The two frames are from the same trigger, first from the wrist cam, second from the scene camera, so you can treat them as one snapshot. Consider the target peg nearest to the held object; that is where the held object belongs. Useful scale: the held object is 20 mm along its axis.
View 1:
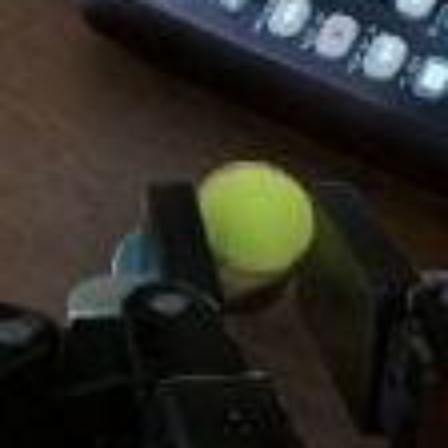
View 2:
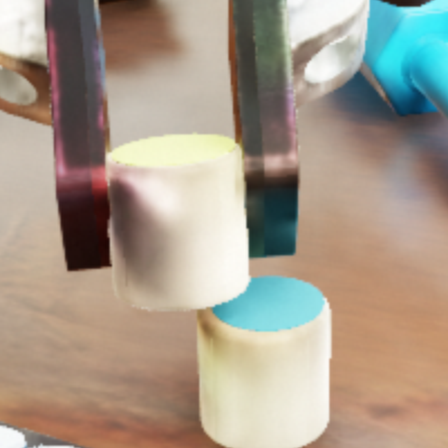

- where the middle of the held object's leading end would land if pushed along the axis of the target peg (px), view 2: [182, 305]
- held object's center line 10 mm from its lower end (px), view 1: [245, 239]
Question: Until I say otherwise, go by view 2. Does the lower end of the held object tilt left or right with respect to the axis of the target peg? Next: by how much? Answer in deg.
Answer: 1 degree right
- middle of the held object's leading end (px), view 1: [235, 263]
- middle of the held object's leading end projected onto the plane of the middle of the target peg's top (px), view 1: [233, 271]
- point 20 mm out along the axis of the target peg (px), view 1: [177, 199]
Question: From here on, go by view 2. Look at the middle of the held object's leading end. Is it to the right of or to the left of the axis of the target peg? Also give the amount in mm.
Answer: 10.9 mm left
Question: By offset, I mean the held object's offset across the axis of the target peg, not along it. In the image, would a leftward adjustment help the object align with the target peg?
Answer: No
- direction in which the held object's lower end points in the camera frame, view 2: [0.09, 0.90, 0.42]
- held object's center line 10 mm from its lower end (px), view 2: [176, 218]
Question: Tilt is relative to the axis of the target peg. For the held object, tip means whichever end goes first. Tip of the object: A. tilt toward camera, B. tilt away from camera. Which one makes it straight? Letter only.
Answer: B
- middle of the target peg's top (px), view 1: [167, 266]
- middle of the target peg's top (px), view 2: [262, 304]
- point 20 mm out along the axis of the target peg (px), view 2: [260, 167]
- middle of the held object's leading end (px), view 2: [181, 289]
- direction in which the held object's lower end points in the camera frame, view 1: [-0.02, 0.45, 0.89]
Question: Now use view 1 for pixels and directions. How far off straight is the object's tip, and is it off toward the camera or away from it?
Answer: 8°, away from the camera
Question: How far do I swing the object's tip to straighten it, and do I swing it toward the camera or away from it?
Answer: 8°, toward the camera
